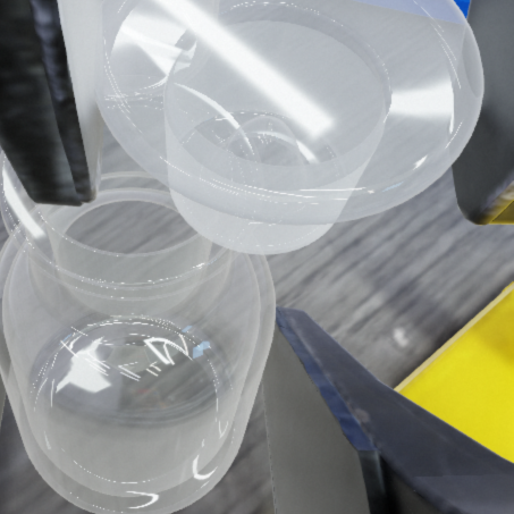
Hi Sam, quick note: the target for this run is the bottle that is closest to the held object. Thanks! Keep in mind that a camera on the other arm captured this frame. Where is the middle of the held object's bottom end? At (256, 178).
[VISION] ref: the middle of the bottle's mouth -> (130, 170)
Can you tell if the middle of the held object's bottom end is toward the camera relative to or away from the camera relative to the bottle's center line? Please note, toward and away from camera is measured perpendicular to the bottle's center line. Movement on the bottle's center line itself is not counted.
toward

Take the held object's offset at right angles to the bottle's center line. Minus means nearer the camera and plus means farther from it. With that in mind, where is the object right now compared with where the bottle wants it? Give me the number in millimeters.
-0.8 mm
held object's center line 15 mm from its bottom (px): (275, 93)
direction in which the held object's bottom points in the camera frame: [-0.02, 0.51, 0.86]
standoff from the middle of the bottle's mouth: 1.7 mm
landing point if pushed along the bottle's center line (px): (255, 187)
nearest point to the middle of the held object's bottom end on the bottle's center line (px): (130, 161)
